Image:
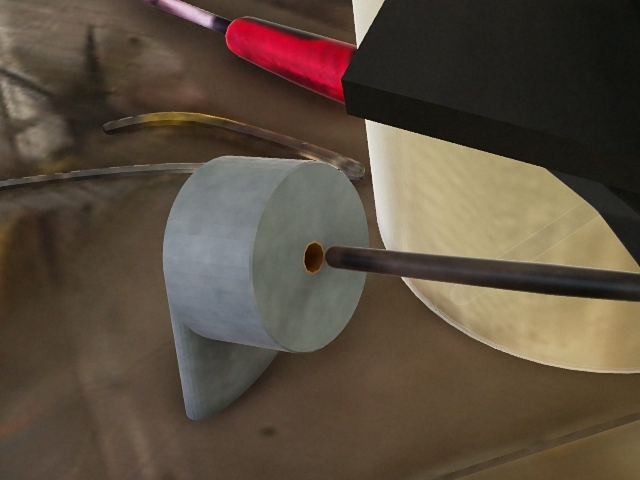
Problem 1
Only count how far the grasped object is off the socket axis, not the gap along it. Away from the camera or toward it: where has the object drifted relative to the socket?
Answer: Away from it
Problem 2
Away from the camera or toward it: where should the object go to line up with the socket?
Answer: Toward it
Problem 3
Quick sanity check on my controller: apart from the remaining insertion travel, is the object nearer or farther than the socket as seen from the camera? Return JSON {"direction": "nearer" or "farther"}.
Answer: {"direction": "farther"}
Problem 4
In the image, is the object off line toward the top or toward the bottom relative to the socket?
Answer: Toward the top
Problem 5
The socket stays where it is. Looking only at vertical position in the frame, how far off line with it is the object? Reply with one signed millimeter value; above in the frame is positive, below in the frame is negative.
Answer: +0.6 mm
